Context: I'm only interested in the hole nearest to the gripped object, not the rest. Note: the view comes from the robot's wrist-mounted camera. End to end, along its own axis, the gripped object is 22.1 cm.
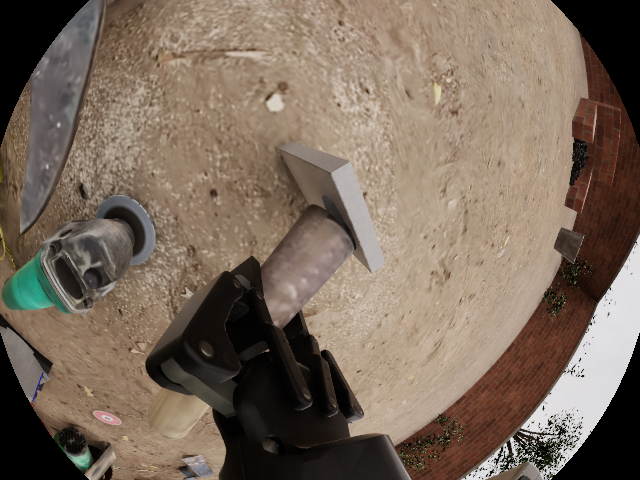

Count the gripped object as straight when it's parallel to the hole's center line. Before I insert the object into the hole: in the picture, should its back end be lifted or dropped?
Lifted
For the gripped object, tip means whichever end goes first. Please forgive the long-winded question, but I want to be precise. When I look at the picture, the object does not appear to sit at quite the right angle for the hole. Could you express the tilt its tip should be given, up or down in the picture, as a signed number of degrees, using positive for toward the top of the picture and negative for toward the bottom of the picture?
-15°
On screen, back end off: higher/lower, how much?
Lower, 15°
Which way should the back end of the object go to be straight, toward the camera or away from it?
Away from the camera, by 13°.
